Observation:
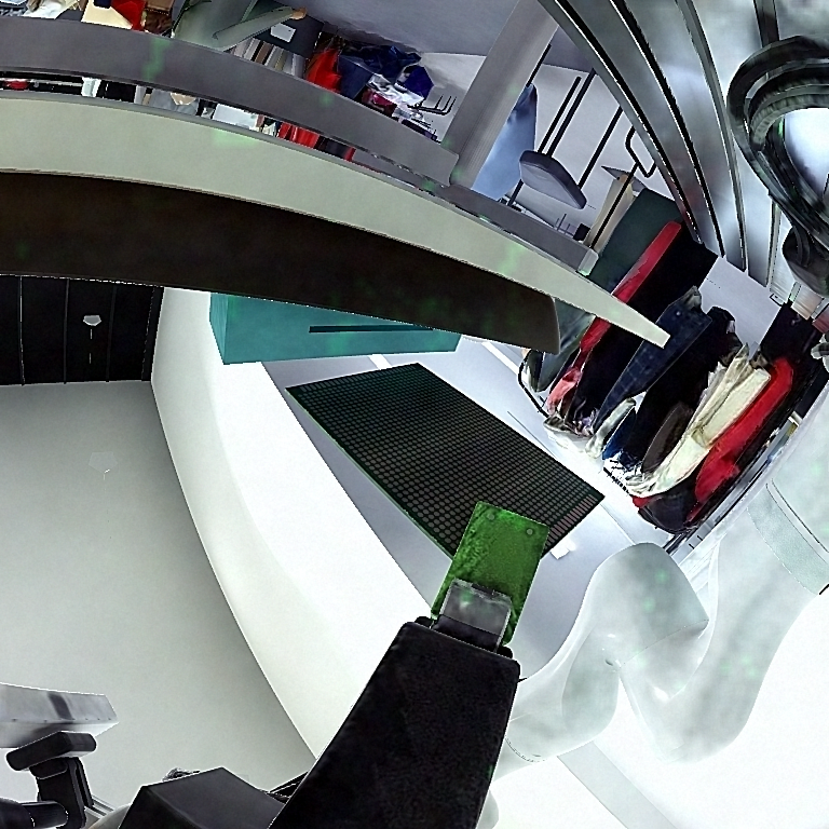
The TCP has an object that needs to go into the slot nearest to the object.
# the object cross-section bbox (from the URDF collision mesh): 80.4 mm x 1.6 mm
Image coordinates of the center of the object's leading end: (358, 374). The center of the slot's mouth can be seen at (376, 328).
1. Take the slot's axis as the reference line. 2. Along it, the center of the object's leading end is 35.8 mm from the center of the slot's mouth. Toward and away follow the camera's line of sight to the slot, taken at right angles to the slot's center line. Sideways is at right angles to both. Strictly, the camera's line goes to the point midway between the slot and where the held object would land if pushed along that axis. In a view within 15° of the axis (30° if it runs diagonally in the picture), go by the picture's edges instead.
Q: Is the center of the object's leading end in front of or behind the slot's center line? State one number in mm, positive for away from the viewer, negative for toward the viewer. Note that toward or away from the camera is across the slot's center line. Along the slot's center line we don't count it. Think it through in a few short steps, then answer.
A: Leading end at (358, 374), slot at (376, 328)
Gap along the axis ≈ 35.8 mm
Pushed straight in, it lands at (330, 337)
Its miss has a component of 22.4 px toward the viewer
Scale that way ≈ 1.36 px/mm
Offset = 22.4 / 1.36 = 16.5 mm
Answer: -16.5
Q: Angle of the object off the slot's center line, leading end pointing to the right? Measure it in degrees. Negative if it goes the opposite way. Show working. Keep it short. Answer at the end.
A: Leading end at (358, 374)
50 mm back along its center line: (428, 431)
If it were straight, that would be at (410, 443)
The difference has a component of 21.2 px to the right
At about 2.42 px/mm, that's 21.2 / 2.42 = 8.8 mm
Its tail end leans asin(8.8 / 50) = 10° that way, so its leading end points to the left
Answer: -10
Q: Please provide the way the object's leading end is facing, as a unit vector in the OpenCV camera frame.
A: [-0.66, -0.52, 0.54]
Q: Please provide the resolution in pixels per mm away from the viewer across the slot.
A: 1.3
